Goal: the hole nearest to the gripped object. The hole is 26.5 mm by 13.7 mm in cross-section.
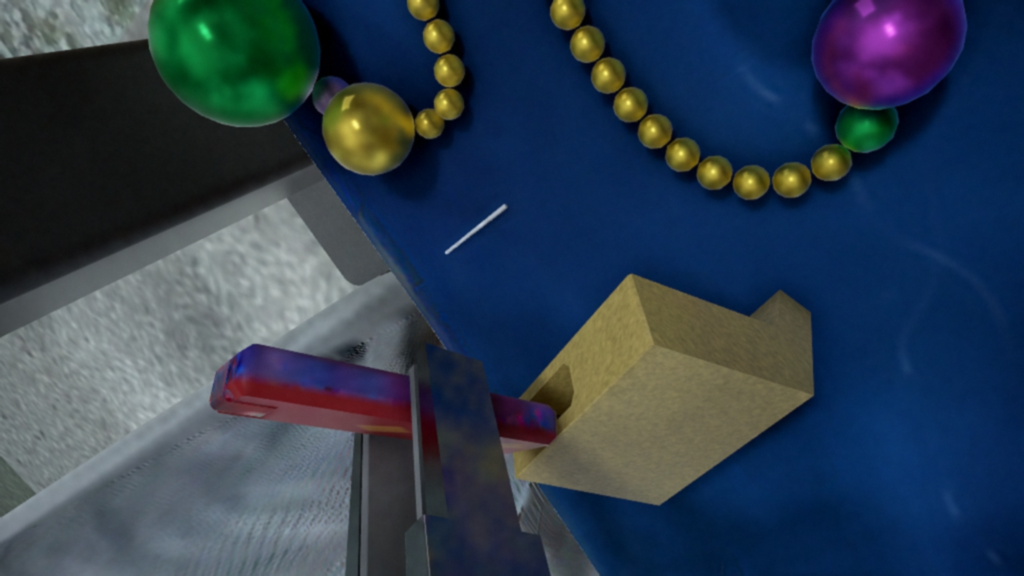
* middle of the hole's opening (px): [546, 406]
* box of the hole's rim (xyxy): [520, 358, 575, 451]
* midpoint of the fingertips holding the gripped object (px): [416, 402]
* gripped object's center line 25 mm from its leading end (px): [455, 417]
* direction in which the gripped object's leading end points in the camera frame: [0.79, 0.27, 0.55]
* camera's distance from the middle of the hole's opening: 17.0 cm
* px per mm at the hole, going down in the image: 3.7
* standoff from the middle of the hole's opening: 2.3 mm
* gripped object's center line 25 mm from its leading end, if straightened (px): [448, 412]
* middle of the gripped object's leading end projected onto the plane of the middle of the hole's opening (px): [540, 433]
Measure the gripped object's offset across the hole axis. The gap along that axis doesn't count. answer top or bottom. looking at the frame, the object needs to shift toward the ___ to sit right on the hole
top
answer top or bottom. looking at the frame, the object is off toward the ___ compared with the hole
bottom
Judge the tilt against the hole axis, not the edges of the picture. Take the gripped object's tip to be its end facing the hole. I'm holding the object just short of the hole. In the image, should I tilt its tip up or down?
Down
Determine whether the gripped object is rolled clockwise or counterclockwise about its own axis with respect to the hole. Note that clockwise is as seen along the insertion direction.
clockwise
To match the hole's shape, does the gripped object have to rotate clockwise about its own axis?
no
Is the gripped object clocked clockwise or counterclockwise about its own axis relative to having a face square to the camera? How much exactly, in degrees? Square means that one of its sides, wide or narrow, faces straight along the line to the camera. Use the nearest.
counterclockwise, 14°
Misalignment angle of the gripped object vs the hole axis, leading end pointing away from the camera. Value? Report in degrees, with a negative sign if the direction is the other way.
11
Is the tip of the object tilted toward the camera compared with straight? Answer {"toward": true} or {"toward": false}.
{"toward": false}
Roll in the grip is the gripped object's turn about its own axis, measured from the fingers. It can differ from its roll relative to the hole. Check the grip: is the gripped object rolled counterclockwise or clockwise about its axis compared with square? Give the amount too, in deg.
clockwise, 25°
